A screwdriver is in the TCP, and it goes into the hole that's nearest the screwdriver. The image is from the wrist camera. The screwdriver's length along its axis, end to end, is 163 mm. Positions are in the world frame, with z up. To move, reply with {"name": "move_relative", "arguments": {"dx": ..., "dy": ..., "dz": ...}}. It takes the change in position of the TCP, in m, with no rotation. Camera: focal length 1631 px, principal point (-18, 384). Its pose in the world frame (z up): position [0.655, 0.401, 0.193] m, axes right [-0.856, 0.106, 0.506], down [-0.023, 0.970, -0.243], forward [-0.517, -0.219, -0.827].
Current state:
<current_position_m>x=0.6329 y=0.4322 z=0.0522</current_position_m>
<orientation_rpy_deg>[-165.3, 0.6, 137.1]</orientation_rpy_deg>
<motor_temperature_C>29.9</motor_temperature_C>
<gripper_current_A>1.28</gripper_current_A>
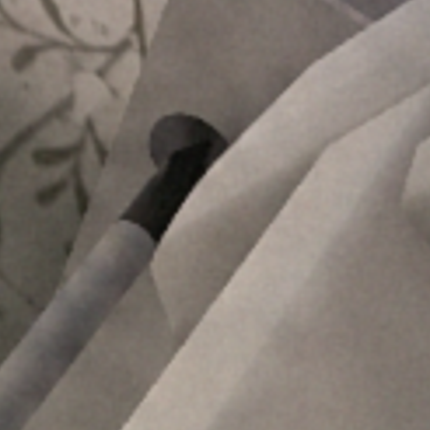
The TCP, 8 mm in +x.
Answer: {"name": "move_relative", "arguments": {"dx": 0.0080, "dy": 0.0000, "dz": 0.0000}}
